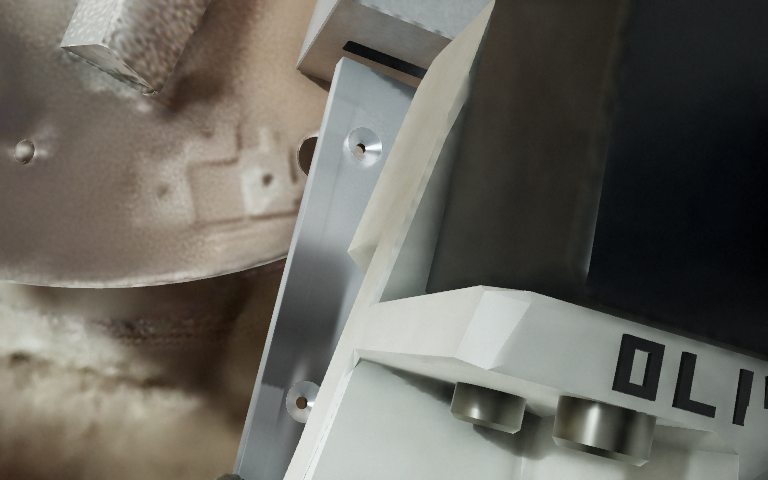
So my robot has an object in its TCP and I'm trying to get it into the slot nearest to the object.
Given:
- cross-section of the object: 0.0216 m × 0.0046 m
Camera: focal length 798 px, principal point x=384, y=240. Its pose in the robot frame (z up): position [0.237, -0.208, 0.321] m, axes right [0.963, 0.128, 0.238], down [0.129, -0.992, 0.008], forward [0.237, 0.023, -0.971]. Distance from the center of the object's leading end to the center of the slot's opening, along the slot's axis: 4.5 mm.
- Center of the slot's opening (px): x=394, y=63
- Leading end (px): x=378, y=75
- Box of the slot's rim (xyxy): [341, 39, 448, 84]
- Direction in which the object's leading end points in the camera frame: [0.19, -0.91, 0.36]
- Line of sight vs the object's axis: 58 degrees
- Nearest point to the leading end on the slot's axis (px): x=389, y=79
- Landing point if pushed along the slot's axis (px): x=383, y=59

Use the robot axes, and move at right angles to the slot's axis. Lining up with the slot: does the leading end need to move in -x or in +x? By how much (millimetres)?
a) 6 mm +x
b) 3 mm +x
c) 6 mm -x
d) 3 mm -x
b

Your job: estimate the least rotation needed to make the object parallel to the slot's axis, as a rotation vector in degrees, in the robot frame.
[18, -3, -1]

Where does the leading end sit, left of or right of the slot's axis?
Left

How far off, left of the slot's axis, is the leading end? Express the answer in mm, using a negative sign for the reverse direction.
+3

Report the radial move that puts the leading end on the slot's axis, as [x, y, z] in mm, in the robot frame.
[3.0, -0.5, 0.4]

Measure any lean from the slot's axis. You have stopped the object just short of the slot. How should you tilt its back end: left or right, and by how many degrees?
Left, 4°

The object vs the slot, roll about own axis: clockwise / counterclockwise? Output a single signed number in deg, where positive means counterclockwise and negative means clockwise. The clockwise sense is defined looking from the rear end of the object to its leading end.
-7

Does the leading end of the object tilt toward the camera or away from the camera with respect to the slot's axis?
Away

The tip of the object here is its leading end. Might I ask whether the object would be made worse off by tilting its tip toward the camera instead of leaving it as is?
No

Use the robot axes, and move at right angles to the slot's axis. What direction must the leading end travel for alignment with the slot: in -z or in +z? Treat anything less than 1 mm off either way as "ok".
ok

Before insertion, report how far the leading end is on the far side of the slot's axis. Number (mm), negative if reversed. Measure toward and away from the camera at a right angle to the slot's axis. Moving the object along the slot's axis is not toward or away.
0
